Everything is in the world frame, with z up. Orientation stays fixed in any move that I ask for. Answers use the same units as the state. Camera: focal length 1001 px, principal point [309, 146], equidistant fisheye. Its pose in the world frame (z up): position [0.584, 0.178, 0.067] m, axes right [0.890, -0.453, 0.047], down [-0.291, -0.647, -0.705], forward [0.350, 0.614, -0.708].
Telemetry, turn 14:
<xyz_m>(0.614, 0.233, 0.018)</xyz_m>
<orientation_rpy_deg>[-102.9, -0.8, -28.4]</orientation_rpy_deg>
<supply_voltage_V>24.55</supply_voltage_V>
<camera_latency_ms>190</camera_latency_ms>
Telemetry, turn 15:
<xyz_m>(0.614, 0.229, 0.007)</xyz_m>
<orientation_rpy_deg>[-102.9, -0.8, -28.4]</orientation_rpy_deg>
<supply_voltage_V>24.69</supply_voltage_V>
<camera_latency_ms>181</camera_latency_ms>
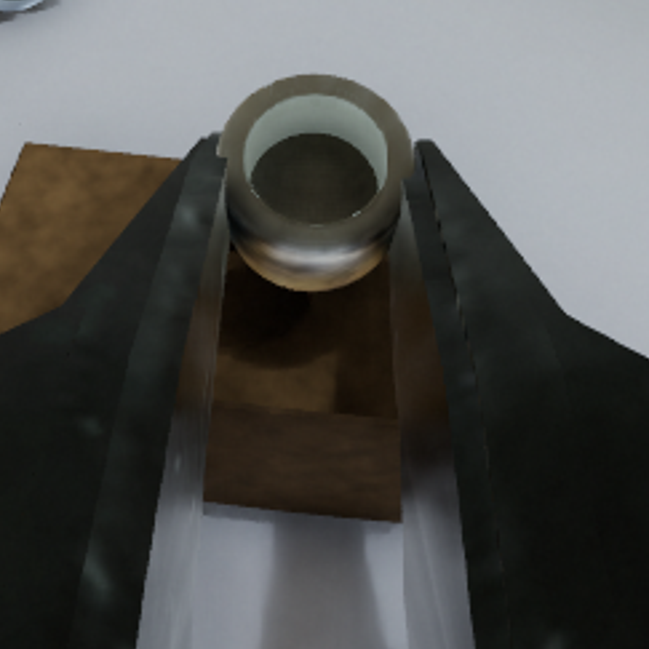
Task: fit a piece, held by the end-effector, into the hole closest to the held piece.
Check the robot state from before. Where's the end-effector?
(0.614, 0.229, 0.007)

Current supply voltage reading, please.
24.69 V
